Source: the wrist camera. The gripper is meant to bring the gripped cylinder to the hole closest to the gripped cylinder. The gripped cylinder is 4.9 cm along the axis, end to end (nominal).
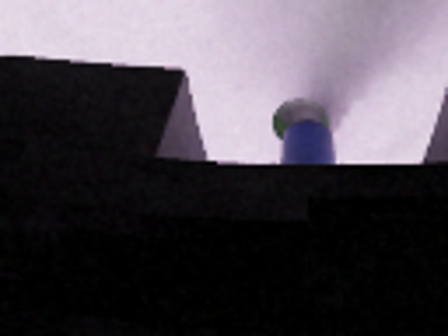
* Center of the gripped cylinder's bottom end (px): [308, 142]
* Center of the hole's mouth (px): [300, 123]
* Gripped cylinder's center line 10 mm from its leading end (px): [308, 159]
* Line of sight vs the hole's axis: 27°
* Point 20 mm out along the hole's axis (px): [299, 156]
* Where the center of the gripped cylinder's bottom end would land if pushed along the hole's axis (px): [308, 132]
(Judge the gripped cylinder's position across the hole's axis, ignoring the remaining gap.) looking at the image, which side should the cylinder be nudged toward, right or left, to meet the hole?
left
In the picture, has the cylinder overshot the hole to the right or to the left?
It has overshot to the right.
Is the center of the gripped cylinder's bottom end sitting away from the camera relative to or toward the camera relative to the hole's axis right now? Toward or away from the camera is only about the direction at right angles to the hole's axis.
Away
